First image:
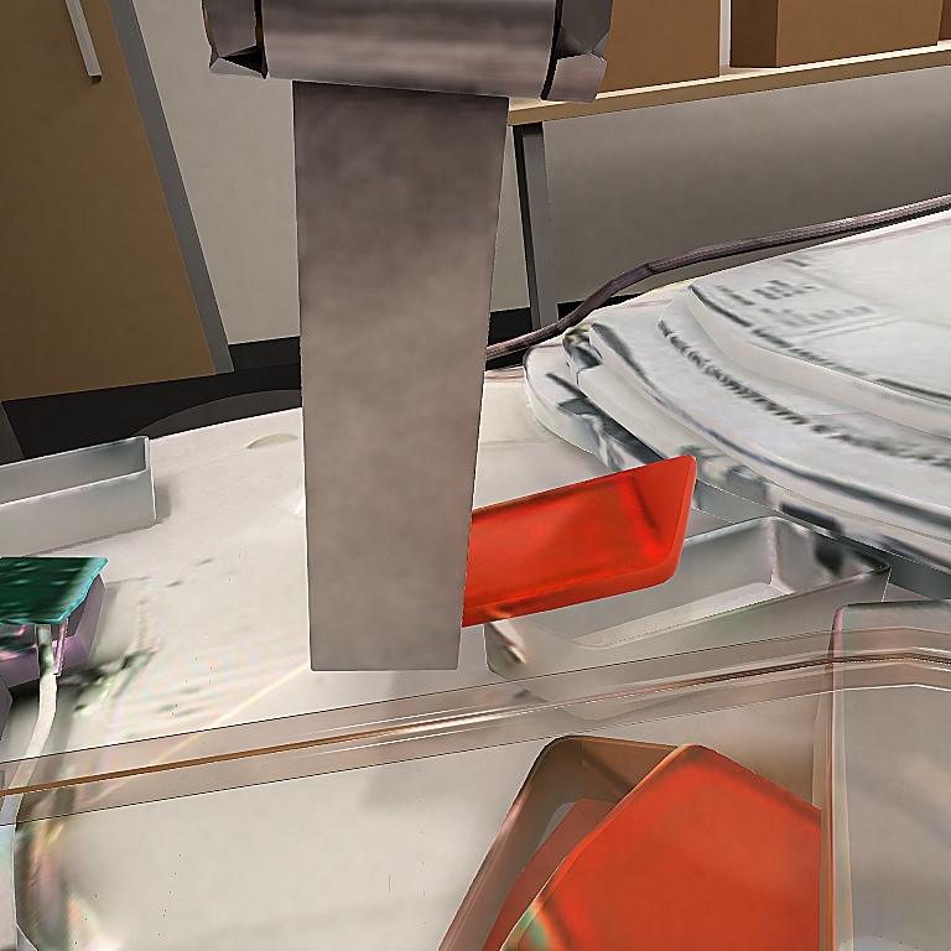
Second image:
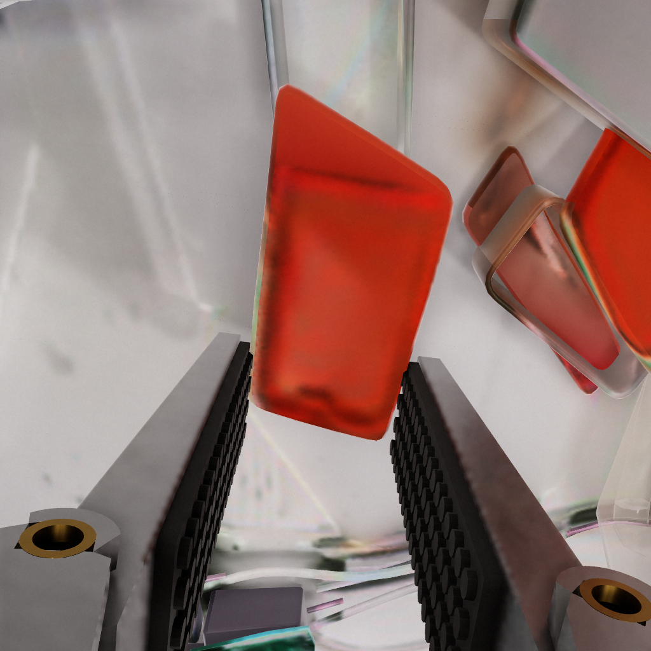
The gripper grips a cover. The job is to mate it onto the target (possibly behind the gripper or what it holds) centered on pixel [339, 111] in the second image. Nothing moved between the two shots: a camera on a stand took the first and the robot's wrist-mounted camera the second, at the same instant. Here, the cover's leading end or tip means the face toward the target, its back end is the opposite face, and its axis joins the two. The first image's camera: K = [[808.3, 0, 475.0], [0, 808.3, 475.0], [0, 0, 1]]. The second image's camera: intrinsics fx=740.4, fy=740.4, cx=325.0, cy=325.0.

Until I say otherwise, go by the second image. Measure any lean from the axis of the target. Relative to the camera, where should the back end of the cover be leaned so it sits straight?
Toward the camera

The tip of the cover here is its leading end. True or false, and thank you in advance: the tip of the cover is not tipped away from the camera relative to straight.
True

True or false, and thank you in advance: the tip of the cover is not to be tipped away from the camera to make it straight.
False

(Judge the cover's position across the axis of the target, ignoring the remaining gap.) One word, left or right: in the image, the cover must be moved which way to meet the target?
left

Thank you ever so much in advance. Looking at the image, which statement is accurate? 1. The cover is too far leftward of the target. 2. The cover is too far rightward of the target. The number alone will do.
2

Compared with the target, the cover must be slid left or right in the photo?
Left

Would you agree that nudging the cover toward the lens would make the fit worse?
No

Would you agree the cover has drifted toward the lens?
No
